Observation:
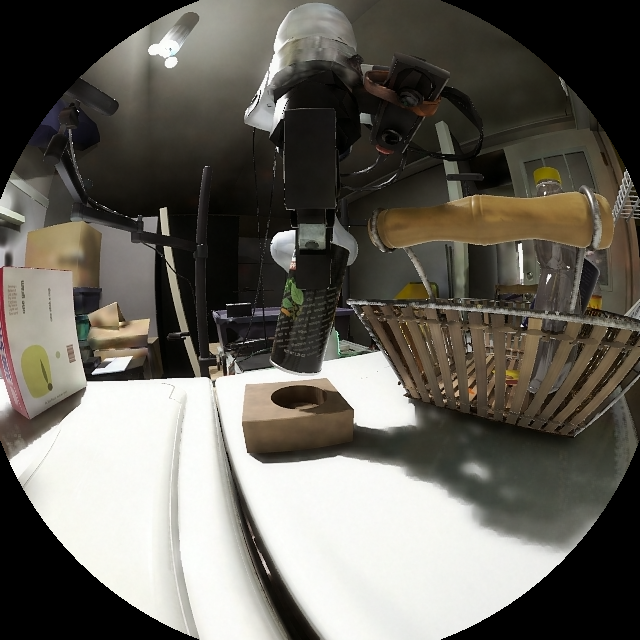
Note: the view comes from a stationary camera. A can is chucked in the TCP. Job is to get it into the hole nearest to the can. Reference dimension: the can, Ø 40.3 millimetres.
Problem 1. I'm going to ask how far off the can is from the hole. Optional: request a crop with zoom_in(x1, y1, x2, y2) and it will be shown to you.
zoom_in(200, 260, 410, 470)
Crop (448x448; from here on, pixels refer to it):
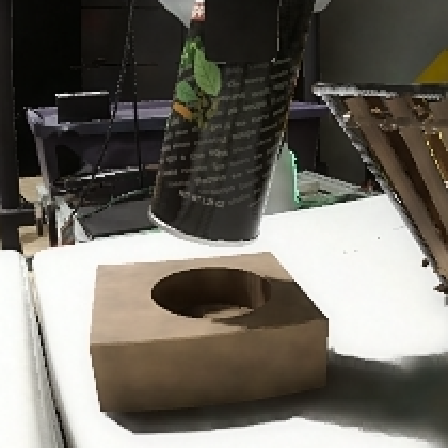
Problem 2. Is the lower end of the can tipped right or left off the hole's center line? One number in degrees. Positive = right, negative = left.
-14
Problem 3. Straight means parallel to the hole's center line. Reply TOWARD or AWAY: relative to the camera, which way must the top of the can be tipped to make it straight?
AWAY
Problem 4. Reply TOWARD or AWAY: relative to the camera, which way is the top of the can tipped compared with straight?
TOWARD
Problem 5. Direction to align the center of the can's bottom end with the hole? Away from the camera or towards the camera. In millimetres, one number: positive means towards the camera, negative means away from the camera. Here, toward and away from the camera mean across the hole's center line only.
3
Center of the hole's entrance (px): (211, 290)
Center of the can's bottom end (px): (203, 224)
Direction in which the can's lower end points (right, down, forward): [-0.23, 0.96, 0.12]
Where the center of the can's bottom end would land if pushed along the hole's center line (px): (205, 287)
